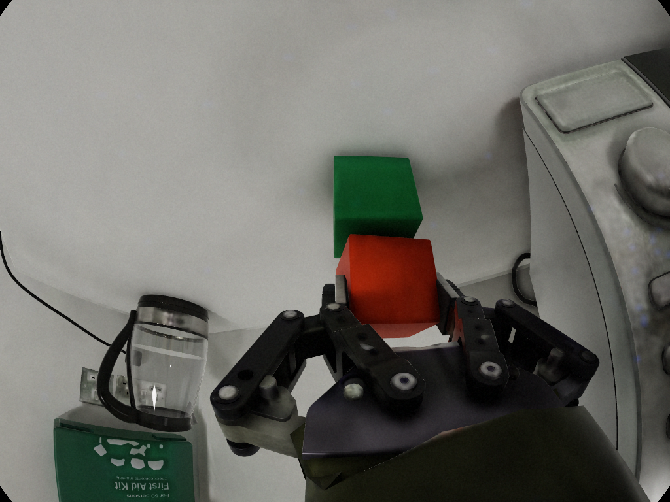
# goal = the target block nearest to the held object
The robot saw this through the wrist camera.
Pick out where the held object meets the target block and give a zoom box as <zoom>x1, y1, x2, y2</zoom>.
<zoom>280, 190, 450, 360</zoom>
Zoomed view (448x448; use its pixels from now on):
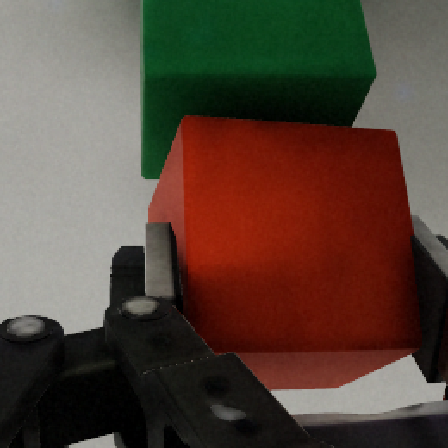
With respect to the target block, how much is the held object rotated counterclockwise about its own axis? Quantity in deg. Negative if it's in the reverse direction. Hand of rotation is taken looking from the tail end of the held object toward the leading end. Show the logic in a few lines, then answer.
Across its leading end, its midline runs from (162, 164) to (356, 175)
Matched to the target block, that would run from (161, 170) to (360, 169)
So it's rolled about 7° clockwise
=> -7
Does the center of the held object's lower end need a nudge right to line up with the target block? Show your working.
Leading end at (263, 170), target block at (248, 134)
Gap along the axis ≈ 4.6 mm
Pushed straight on, it lands at (261, 153)
Its miss has a component of 11.1 px right
Scale that way ≈ 4.17 px/mm
Offset = 11.1 / 4.17 = 2.7 mm
=> No
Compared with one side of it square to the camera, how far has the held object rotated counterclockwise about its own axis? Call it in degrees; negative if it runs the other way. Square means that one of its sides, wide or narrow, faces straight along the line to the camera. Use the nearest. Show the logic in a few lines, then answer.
Across its leading end, its midline runs from (162, 164) to (356, 175)
Square to the camera, that would run from (162, 179) to (364, 160)
So it's rolled about 19° clockwise
=> -19
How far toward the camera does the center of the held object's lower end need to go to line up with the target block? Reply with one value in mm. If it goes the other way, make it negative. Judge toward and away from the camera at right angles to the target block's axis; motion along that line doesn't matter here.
10.3
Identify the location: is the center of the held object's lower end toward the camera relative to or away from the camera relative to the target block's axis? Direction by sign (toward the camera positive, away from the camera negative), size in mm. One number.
-10.3
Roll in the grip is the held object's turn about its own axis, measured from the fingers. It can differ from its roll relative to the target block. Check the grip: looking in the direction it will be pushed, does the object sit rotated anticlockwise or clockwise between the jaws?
It sits rotated clockwise between the jaws.
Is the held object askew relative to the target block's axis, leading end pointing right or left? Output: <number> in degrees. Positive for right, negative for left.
0
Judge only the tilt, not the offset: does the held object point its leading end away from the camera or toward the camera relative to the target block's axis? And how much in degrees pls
Toward, 1°
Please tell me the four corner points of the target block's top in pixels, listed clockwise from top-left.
(143, 73), (380, 76), (326, 180), (140, 181)
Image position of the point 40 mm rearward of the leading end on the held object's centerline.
(276, 332)
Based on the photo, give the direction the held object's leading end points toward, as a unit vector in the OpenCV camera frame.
[-0.01, -0.89, 0.45]
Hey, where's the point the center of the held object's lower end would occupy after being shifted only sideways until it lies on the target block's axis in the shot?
(250, 151)
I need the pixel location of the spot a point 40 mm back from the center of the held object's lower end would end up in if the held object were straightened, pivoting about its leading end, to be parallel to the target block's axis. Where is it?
(277, 331)
